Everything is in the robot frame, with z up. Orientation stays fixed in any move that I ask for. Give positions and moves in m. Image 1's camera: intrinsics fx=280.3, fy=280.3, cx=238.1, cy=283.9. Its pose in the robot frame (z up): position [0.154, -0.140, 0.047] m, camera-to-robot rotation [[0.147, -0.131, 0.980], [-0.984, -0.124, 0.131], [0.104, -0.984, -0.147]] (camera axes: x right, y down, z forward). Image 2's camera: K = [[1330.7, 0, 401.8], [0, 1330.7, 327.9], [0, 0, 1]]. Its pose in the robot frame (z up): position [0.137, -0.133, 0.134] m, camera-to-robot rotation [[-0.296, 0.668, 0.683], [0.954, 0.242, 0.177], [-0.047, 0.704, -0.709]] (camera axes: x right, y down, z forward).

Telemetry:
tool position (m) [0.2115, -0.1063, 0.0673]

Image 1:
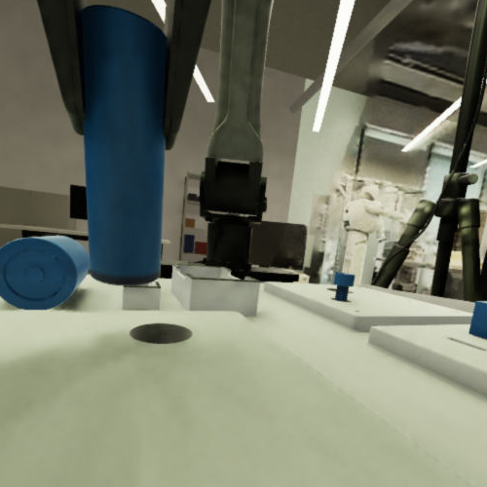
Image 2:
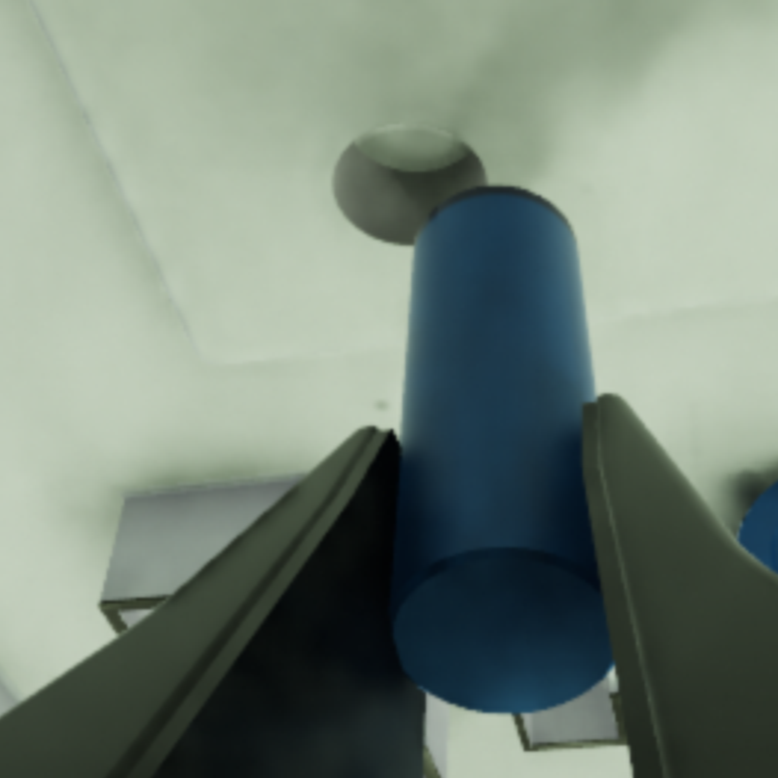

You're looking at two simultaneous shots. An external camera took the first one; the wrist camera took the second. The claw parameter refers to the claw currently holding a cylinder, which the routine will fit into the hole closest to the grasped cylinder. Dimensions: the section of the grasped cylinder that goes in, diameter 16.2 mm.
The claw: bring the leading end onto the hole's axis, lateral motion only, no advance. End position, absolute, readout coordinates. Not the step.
[0.2188, -0.1135, 0.0673]

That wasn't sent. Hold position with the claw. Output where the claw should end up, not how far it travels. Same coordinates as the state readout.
[0.2115, -0.1063, 0.0673]
